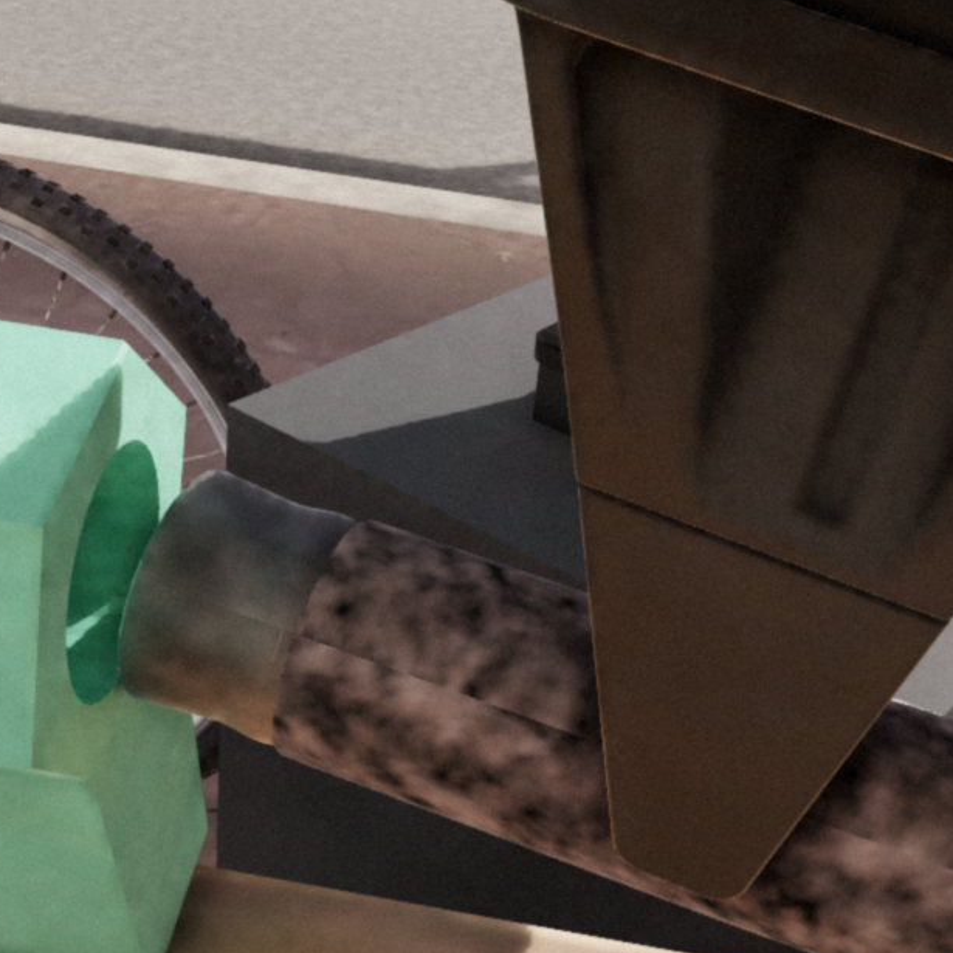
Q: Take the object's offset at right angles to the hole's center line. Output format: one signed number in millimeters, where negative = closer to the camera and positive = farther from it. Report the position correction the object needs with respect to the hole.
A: -8.9
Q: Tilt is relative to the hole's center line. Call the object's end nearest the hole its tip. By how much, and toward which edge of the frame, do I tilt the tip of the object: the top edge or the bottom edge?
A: 10° toward the bottom edge
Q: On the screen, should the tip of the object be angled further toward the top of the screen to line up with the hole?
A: No
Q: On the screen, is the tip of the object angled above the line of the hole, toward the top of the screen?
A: Yes
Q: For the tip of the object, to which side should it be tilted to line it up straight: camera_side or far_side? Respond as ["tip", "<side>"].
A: ["tip", "camera_side"]
